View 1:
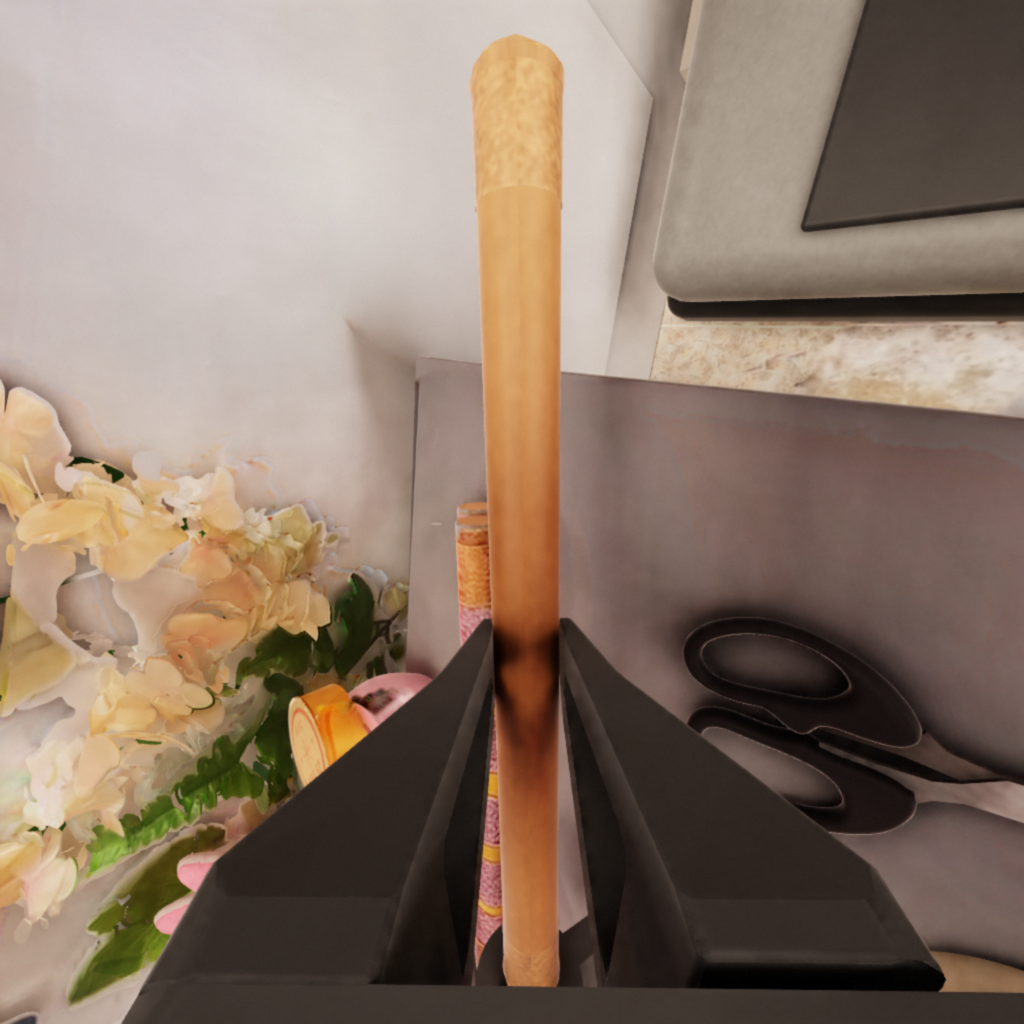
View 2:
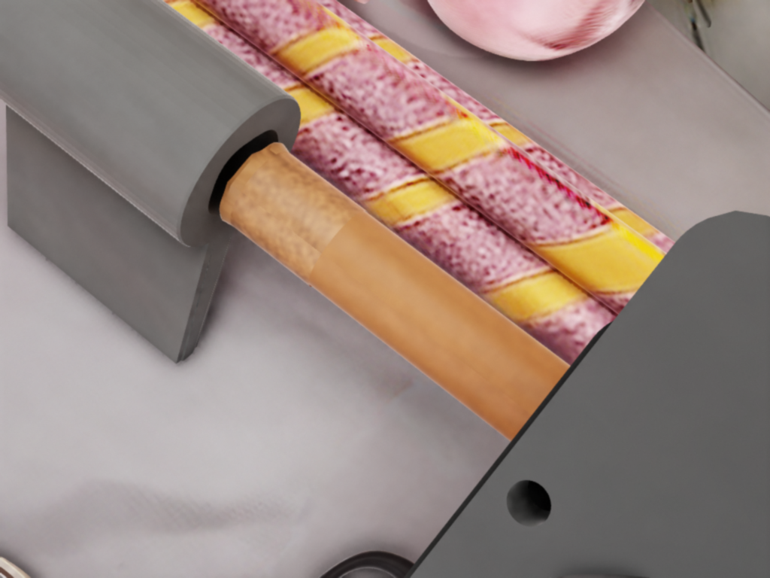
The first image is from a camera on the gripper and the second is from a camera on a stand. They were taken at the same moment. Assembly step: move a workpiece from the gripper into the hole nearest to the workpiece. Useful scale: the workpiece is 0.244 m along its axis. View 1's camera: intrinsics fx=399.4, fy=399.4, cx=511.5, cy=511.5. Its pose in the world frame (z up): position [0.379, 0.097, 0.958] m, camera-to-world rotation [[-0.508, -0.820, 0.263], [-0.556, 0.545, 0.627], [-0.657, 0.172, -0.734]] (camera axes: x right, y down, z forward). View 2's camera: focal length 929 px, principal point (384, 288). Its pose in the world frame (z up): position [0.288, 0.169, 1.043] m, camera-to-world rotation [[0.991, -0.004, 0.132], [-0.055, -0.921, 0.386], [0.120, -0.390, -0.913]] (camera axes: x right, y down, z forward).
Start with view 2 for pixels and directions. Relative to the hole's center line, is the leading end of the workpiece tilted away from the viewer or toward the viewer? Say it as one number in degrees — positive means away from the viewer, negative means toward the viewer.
+1
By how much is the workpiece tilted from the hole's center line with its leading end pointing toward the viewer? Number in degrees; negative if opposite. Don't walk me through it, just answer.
-1
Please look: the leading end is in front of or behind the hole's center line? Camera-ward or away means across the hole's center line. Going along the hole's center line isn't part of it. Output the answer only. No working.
behind
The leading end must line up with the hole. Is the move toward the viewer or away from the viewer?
toward
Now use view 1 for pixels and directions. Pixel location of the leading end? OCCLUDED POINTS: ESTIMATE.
(531, 969)
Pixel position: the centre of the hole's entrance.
(528, 978)
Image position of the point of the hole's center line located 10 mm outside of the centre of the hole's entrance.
(528, 956)
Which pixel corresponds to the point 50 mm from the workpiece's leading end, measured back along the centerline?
(529, 851)
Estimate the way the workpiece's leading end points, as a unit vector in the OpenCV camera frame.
[0.02, 0.97, 0.23]
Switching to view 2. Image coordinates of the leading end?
(248, 179)
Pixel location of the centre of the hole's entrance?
(242, 174)
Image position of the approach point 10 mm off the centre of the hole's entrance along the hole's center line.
(282, 205)
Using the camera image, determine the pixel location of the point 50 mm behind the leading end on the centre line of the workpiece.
(451, 335)
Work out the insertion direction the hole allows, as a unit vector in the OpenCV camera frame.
[-0.78, -0.60, 0.15]
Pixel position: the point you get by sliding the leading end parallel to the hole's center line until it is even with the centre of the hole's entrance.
(245, 177)
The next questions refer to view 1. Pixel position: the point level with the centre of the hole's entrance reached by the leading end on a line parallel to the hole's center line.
(531, 970)
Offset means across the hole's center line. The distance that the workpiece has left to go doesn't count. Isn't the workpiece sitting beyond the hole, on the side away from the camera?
Yes
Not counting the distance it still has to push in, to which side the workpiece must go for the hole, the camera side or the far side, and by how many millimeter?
To the camera side, 2.1 mm.
